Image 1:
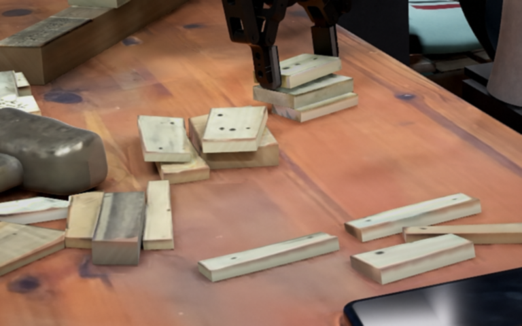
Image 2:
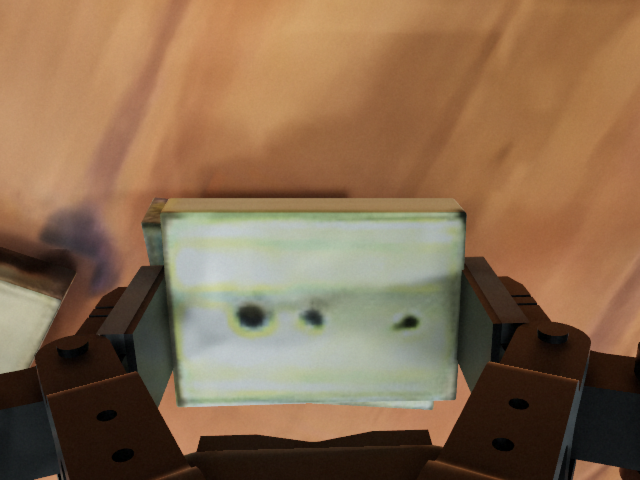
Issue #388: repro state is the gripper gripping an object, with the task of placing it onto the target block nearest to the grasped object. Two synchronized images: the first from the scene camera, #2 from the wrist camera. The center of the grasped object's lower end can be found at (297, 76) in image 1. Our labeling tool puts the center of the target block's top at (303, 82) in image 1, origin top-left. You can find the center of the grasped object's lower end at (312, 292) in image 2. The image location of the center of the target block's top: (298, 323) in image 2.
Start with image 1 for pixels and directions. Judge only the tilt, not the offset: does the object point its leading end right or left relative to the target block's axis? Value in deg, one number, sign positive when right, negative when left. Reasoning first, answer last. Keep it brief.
Leading end at (297, 76)
10 mm back along its center line: (296, 65)
If it were straight, that would be at (297, 65)
The difference has a component of 0.8 px left
At about 1.13 px/mm, that's 0.8 / 1.13 = 0.7 mm
Its tail end leans asin(0.7 / 10) = 4° that way, so its leading end points right
=> 4
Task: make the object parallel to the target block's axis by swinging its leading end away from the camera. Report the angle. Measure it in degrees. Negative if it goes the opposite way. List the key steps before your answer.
If it were straight, the object would be seen about 73° from end-on
It's seen about 76° from end-on
Its tail end leans 76 - 73 = 3° away from the camera, so its leading end points toward the camera
=> 3
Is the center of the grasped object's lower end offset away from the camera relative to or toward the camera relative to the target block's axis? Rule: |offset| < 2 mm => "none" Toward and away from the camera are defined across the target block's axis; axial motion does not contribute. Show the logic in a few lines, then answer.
Image 1: leading end at (297, 76), target block at (303, 82)
Image 2: leading end at (312, 292), target block at (298, 323)
Let g be the gap along the axis, d the offset away from image 1's camera, and s the offset to the right in image 1
s ≈ -4.3 mm
In image 1 it looks 5.3 mm out along the axis: 0.96 g + 0.29 d = 5.3
In image 2 it looks -7.3 mm out along the axis: 0.52 g - 0.62 d + 0.58 s = -7.3
Solving: g = 2.5 mm, d = 9.9 mm
=> away
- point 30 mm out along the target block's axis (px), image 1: (301, 49)
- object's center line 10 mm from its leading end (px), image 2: (312, 311)
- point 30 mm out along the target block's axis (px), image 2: (298, 401)
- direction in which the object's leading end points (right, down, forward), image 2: [-0.01, -0.34, 0.94]
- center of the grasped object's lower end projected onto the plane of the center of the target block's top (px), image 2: (312, 287)
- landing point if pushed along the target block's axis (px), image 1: (298, 79)
